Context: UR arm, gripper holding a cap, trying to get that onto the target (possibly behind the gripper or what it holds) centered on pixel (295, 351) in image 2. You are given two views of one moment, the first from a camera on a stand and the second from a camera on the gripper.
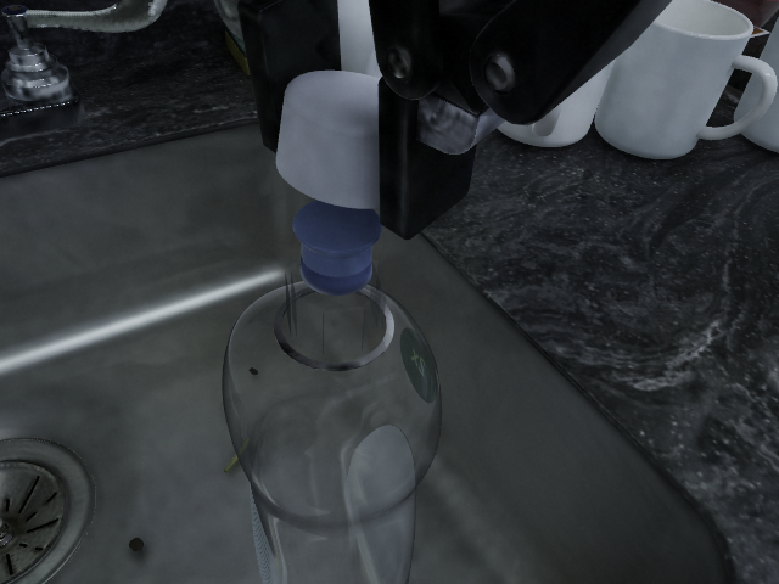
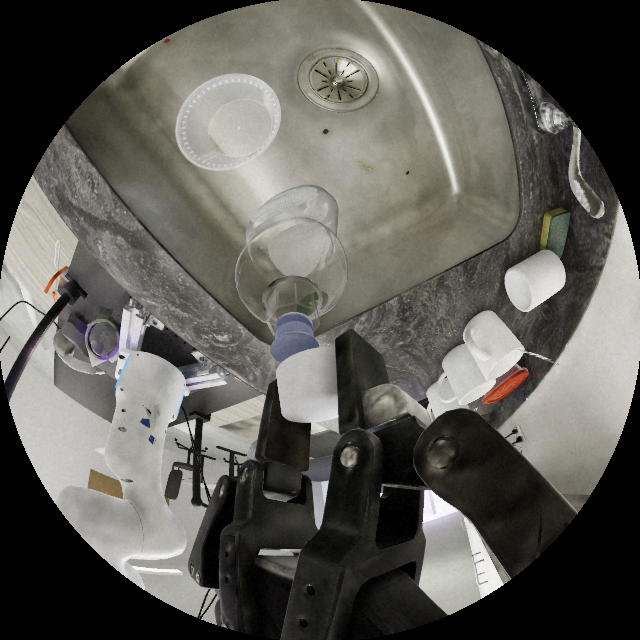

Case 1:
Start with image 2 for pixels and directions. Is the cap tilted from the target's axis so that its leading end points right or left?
left

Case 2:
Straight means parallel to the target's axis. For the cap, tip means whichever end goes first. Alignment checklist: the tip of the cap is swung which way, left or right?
left

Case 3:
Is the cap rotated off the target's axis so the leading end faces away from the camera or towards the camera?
towards

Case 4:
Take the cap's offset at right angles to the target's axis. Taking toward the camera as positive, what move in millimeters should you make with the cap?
2 mm

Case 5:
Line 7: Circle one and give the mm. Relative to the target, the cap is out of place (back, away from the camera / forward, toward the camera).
Back, away from the camera, 2 mm
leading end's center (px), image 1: (345, 171)
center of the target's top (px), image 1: (337, 222)
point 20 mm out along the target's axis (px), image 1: (340, 145)
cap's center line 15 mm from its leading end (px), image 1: (357, 110)
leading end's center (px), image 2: (316, 369)
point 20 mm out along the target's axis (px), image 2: (298, 393)
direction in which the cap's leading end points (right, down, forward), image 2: [-0.19, -0.75, 0.63]
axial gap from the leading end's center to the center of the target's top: 9 mm
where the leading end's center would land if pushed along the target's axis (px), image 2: (314, 352)
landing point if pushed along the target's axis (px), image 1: (344, 202)

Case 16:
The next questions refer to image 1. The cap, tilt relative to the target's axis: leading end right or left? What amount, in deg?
left, 7°

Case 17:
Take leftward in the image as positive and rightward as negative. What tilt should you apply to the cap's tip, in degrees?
-7°

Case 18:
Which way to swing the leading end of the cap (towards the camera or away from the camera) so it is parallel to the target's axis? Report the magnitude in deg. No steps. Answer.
away, 4°

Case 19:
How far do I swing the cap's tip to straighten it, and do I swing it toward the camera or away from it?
4°, away from the camera
